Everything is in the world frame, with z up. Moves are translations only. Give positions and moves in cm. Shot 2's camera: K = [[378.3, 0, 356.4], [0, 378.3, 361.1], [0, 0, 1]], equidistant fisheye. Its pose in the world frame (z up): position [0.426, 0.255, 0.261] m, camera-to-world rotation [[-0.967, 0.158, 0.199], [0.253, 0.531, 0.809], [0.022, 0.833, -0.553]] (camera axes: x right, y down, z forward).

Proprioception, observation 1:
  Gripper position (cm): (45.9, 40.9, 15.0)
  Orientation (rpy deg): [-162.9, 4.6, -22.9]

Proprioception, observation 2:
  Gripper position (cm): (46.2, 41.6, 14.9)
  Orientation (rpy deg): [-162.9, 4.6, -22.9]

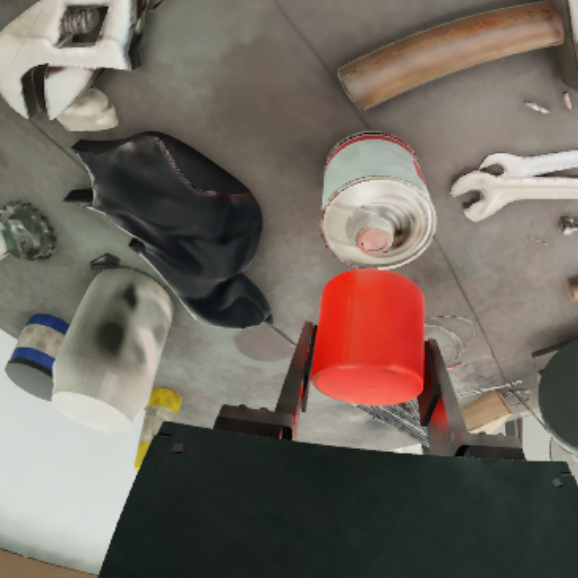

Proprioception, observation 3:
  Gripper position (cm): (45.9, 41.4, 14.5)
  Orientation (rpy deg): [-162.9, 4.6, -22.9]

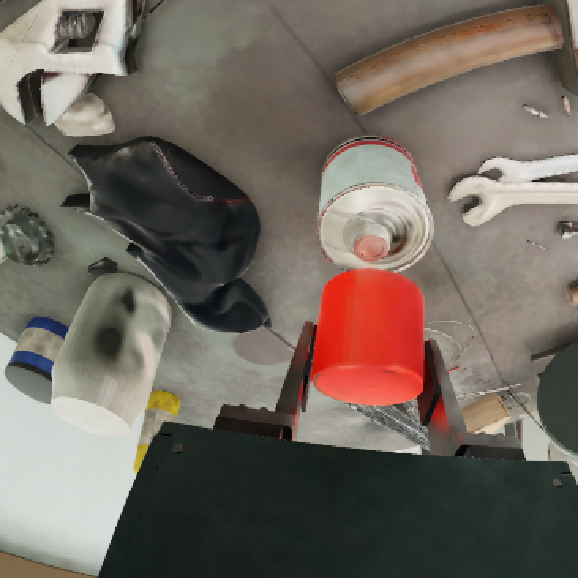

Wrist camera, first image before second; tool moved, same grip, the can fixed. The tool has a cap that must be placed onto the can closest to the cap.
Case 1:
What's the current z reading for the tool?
14.5 cm
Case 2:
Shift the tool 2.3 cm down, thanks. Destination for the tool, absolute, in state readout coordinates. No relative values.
(45.9, 41.4, 12.2)
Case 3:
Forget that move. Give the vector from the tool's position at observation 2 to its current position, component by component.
(-0.3, -0.2, -0.4)
